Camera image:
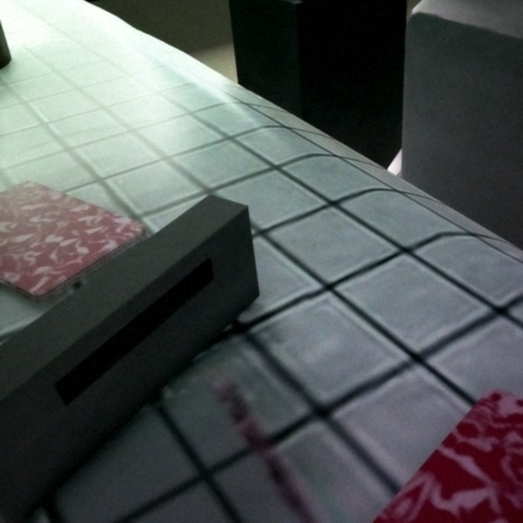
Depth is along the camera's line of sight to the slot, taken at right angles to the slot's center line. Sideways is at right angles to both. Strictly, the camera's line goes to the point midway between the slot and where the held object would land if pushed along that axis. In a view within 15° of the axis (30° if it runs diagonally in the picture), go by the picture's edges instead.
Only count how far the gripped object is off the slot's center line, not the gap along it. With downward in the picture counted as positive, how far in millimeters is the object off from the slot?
+2.6 mm
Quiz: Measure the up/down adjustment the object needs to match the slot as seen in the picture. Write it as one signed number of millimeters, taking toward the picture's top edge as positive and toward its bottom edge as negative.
+2.6 mm
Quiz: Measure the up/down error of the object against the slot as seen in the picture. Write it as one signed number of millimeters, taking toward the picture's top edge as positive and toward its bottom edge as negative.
-2.6 mm
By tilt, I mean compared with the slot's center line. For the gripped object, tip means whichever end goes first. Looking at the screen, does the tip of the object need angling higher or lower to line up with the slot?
Lower
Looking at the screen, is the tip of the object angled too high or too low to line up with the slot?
Too high
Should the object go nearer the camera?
No
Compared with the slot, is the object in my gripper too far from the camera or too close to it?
It's too close to the camera.
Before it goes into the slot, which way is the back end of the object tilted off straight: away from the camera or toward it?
The back end is tilted 7° toward the camera.
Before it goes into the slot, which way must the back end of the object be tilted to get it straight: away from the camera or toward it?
The back end must be tilted 7° away from the camera.
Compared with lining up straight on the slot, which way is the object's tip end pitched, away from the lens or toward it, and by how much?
Away from the lens, 7°
